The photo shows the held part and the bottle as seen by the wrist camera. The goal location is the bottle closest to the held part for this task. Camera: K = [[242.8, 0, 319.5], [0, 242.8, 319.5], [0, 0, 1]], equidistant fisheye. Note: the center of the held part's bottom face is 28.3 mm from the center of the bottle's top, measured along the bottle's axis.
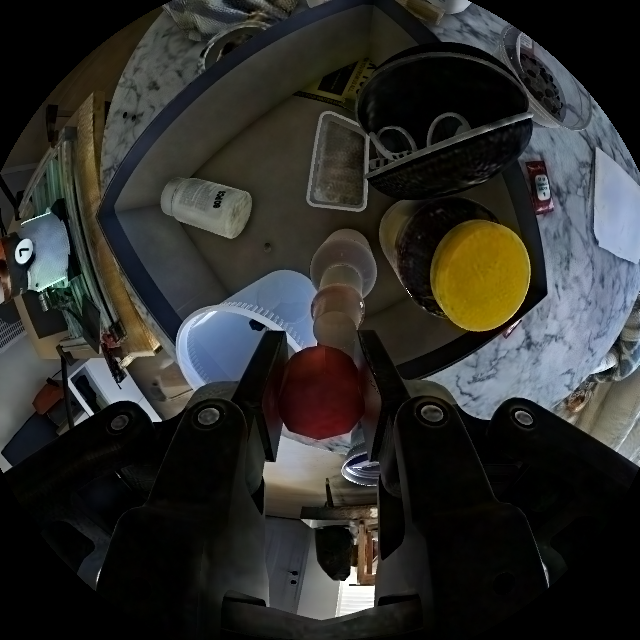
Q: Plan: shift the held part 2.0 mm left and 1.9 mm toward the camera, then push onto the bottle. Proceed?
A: Not yet. That move goes the wrong way. Swing the held part's tail end 7° left and 6° away from the camera, pivoting on its leading end. Move the held part 2.0 mm right and 1.9 mm toward the camera. Then push it straight on.
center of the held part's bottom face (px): (320, 379)
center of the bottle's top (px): (334, 331)
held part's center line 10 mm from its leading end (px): (320, 400)
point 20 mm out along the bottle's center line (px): (330, 360)
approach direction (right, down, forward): [0.13, -0.45, 0.88]
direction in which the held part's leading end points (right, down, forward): [-0.01, -0.37, 0.93]
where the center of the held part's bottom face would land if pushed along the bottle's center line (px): (329, 334)
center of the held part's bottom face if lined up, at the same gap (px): (327, 376)
